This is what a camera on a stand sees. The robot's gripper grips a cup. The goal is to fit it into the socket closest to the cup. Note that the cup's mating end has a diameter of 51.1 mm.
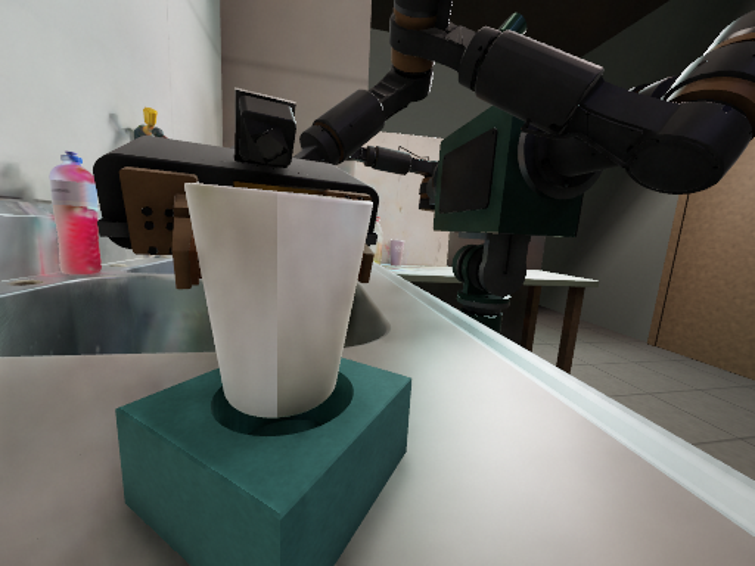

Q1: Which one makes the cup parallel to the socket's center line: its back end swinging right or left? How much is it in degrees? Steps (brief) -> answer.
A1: Lower end at (283,381)
50 mm back along its center line: (285,265)
If it were straight, that would be at (282,262)
The difference has a component of 2.5 px right
At about 2.75 px/mm, that's 2.5 / 2.75 = 0.9 mm
Its back end leans asin(0.9 / 50) = 1° that way, so its lower end points left
=> 1° left
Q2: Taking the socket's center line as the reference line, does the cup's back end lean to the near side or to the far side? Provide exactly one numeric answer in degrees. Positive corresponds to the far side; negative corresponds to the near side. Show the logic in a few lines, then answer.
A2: If it were straight, the cup would be seen about 62° from end-on
It's seen about 56° from end-on
Its back end leans 62 - 56 = 6° to the near side, so its lower end points to the far side
=> -6
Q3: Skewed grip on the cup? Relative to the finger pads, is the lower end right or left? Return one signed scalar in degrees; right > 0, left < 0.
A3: 0
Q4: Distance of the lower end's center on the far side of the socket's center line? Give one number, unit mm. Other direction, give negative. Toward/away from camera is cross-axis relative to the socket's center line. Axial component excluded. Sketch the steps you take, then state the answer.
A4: Lower end at (283,381), socket at (286,391)
Gap along the axis ≈ 4.7 mm
Pushed straight in, it lands at (283,392)
Its miss has a component of 0.6 px to the near side
Scale that way ≈ 1.23 px/mm
Offset = 0.6 / 1.23 = 0.5 mm
=> -0.5
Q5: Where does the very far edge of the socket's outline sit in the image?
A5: (286,362)
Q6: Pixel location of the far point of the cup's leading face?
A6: (283,355)
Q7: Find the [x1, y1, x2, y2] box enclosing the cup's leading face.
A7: [224, 355, 335, 419]
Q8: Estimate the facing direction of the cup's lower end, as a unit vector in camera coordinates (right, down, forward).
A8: [-0.10, 0.96, 0.26]
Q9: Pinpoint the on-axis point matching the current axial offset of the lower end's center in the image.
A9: (286,381)
